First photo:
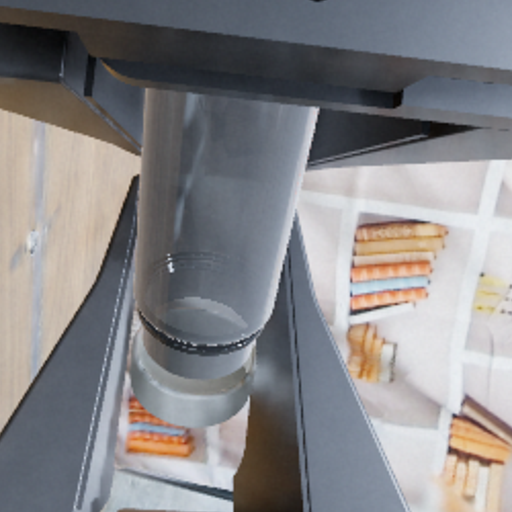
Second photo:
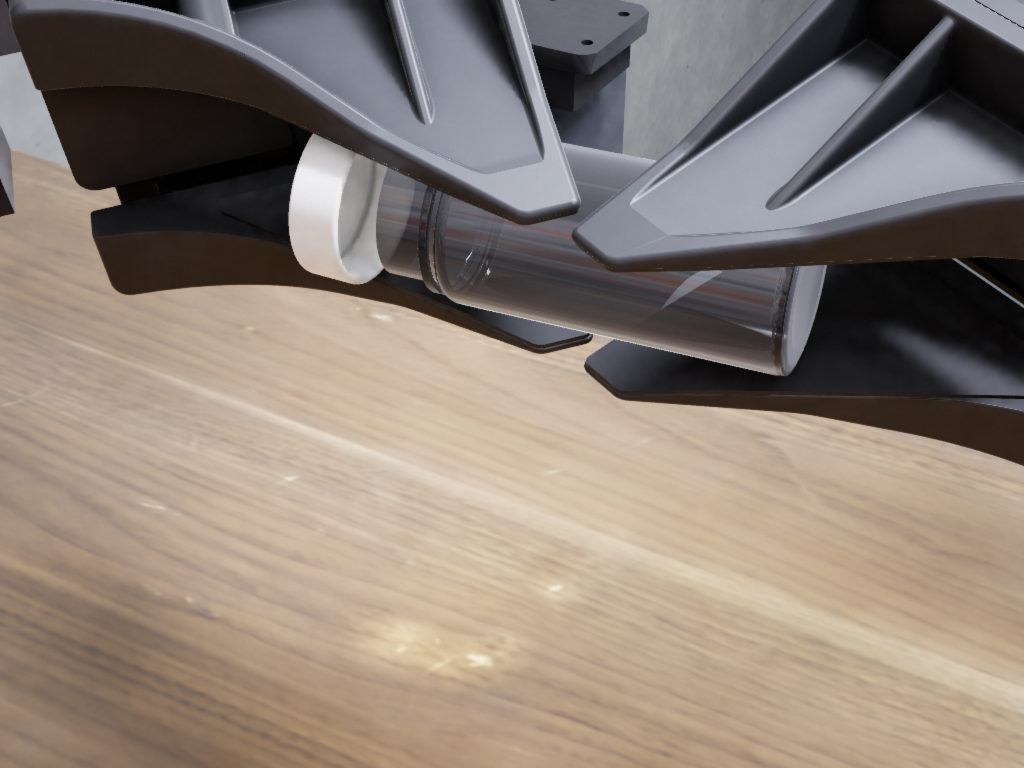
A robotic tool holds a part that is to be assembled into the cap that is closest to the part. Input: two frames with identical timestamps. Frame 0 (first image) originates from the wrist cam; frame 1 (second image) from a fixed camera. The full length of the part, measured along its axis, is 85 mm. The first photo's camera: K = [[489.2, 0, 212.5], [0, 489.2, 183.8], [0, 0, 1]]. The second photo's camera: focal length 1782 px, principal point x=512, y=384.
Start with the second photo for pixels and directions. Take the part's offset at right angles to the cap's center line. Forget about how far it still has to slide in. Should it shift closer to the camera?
Yes
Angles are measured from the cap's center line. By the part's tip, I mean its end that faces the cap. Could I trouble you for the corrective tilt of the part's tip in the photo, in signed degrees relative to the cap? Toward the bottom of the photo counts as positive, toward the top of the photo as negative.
-2°
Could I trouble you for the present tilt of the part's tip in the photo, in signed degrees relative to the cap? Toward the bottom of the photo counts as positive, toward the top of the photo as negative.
+2°
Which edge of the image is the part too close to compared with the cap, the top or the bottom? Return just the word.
top
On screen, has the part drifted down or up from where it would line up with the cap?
Up
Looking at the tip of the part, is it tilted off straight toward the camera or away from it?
Toward
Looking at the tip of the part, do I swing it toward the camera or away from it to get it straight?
Away
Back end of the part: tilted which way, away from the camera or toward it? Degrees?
Away from the camera, 2°
